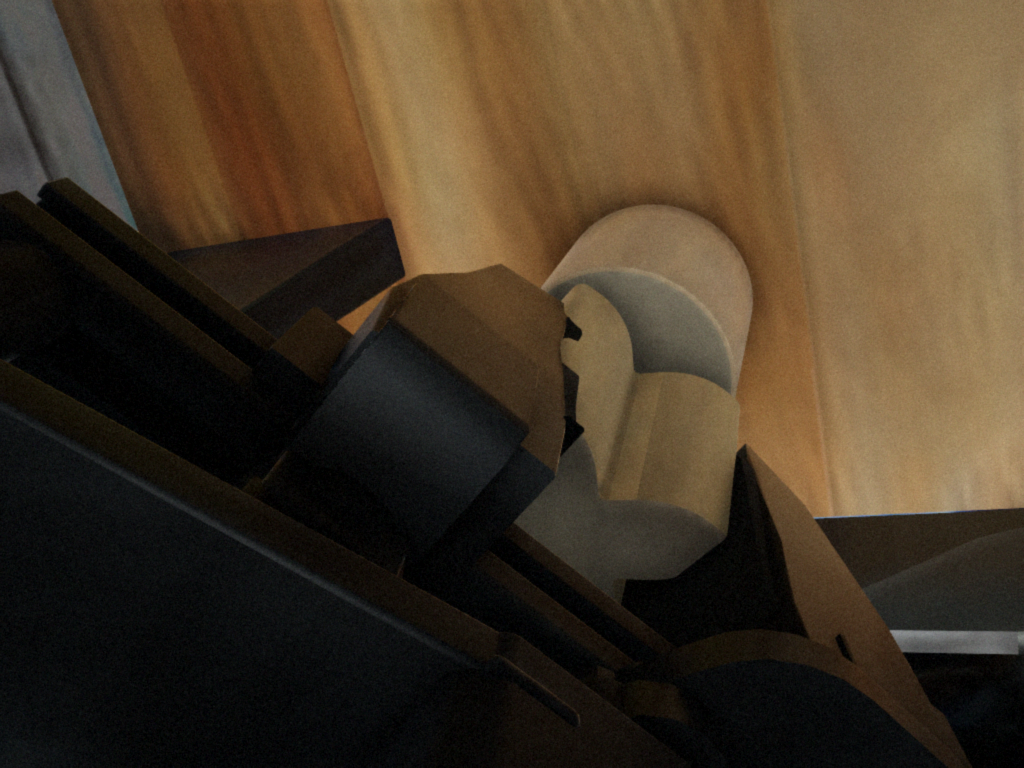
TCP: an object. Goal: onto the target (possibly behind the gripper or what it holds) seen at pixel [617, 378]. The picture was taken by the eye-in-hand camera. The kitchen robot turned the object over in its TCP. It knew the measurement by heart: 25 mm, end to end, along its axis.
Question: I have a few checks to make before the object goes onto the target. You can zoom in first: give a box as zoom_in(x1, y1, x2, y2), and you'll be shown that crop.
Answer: zoom_in(360, 150, 870, 660)
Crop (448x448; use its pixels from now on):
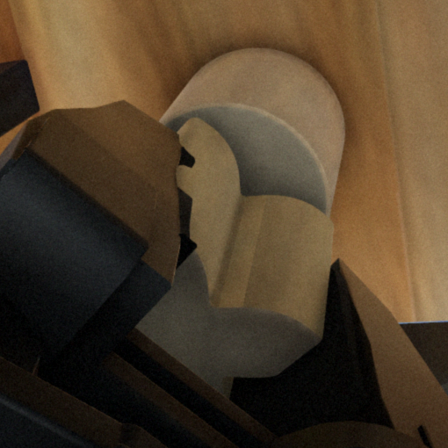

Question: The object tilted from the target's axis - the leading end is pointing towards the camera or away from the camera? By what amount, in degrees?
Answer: towards, 3°

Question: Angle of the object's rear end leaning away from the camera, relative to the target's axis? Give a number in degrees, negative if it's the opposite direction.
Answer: 3

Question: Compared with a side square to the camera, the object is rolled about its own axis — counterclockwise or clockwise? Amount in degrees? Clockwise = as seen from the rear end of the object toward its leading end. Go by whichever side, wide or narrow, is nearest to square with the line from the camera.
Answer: clockwise, 23°

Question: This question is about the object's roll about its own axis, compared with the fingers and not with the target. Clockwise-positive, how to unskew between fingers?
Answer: +2°

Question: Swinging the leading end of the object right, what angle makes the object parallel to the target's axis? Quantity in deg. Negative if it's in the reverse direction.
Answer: 4

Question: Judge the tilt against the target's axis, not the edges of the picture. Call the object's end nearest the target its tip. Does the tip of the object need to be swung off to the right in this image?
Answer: Yes.

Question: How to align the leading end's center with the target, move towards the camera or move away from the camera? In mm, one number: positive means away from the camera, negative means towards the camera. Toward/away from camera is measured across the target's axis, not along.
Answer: -1.9

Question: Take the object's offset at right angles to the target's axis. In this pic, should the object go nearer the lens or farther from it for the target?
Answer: Nearer
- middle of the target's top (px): (226, 200)
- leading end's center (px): (210, 227)
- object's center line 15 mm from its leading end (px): (190, 290)
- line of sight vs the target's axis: 27°
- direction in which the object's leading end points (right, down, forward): [0.23, -0.49, 0.84]
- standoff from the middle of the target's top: 5.8 mm
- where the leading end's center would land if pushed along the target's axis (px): (218, 209)
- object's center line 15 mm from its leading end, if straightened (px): (185, 281)
